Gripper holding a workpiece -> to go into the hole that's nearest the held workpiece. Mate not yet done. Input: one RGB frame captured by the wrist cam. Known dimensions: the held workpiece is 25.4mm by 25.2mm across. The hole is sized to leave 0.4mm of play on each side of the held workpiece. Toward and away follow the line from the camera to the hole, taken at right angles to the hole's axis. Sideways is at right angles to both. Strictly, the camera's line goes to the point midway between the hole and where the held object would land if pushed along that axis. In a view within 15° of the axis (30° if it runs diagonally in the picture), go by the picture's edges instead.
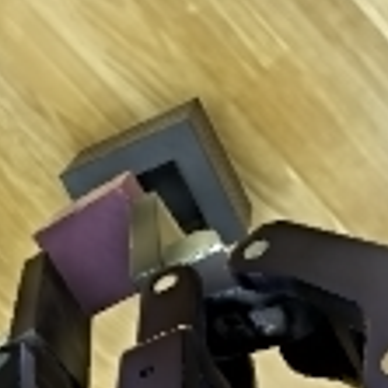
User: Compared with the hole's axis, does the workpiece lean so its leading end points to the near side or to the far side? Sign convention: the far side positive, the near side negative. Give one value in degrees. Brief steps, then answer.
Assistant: If it were straight, the workpiece would be seen about 27° from end-on
It's seen about 15° from end-on
Its rear end leans 27 - 15 = 12° to the near side, so its leading end points to the far side
Answer: +12

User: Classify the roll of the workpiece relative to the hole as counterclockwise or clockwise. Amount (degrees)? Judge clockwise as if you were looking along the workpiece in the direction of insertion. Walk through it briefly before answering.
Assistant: Across its leading end, its midline runs from [91, 191] to [137, 269]
Matched to the hole, that would run from [94, 190] to [134, 270]
So it's rolled about 4° counterclockwise
Answer: Counterclockwise, 4°

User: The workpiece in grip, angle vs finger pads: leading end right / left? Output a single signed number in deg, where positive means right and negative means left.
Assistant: 0
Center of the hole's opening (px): [155, 210]
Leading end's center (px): [114, 231]
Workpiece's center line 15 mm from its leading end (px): [107, 244]
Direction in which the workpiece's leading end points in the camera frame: [0.10, -0.14, 0.99]
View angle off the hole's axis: 24°

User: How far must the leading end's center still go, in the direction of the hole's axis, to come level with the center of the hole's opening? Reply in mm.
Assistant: Can't tell exactly at this size: about 23 to 48 mm. A closer look would settle it.
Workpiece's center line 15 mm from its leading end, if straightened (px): [101, 254]
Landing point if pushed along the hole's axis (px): [137, 189]
